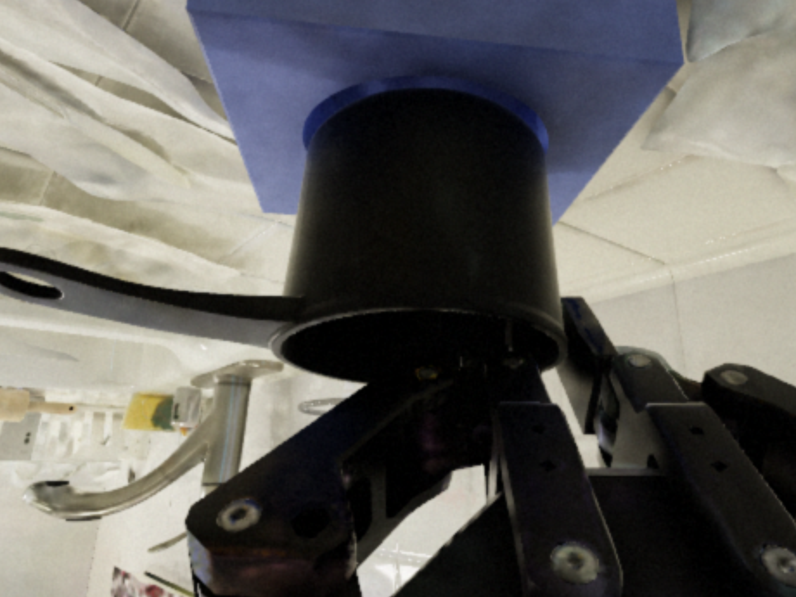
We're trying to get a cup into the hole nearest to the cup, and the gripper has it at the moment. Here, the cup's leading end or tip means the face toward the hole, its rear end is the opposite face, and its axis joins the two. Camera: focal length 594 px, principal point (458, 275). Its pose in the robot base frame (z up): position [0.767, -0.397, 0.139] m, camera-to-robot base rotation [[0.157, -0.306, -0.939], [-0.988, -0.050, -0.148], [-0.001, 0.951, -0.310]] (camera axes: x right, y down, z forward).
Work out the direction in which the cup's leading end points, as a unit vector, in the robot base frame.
[-0.10, 0.00, -1.00]
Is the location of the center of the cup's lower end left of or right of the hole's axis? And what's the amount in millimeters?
0 mm
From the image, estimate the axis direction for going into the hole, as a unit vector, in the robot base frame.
[0.00, 0.00, -1.00]
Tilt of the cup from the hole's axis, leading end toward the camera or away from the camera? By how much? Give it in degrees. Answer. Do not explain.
Away, 6 degrees
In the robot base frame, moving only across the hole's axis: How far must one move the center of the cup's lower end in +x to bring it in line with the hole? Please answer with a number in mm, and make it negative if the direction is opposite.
-1
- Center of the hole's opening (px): (426, 151)
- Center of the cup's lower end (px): (427, 159)
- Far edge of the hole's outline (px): (425, 203)
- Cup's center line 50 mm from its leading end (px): (425, 314)
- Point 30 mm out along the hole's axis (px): (425, 243)
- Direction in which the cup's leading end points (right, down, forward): [-0.02, -0.92, 0.40]
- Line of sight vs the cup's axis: 55 degrees
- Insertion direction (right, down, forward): [0.00, -0.95, 0.31]
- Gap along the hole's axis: 3 mm
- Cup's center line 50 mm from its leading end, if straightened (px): (423, 320)
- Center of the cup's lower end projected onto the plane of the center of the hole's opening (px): (427, 150)
